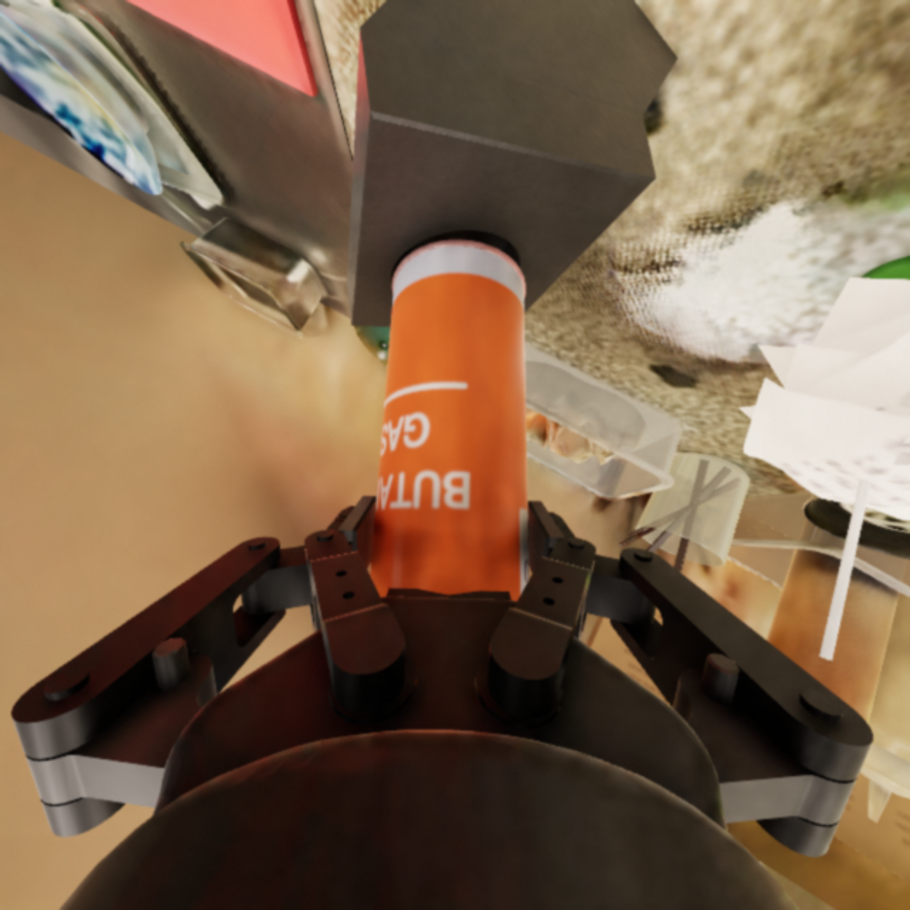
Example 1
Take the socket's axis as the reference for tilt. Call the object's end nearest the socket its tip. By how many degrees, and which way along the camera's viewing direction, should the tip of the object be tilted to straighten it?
9° toward the camera
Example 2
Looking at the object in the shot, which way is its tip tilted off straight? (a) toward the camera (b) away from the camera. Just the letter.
b
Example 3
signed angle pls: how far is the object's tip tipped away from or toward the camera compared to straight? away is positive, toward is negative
+9°
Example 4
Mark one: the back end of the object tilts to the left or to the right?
left
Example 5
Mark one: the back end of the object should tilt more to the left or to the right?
right
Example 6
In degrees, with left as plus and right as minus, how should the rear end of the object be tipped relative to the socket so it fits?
-9°
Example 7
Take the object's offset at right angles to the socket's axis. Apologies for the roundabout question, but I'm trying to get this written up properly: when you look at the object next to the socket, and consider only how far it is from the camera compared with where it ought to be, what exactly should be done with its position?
Move it farther from the camera
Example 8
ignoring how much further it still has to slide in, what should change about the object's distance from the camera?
make it farther
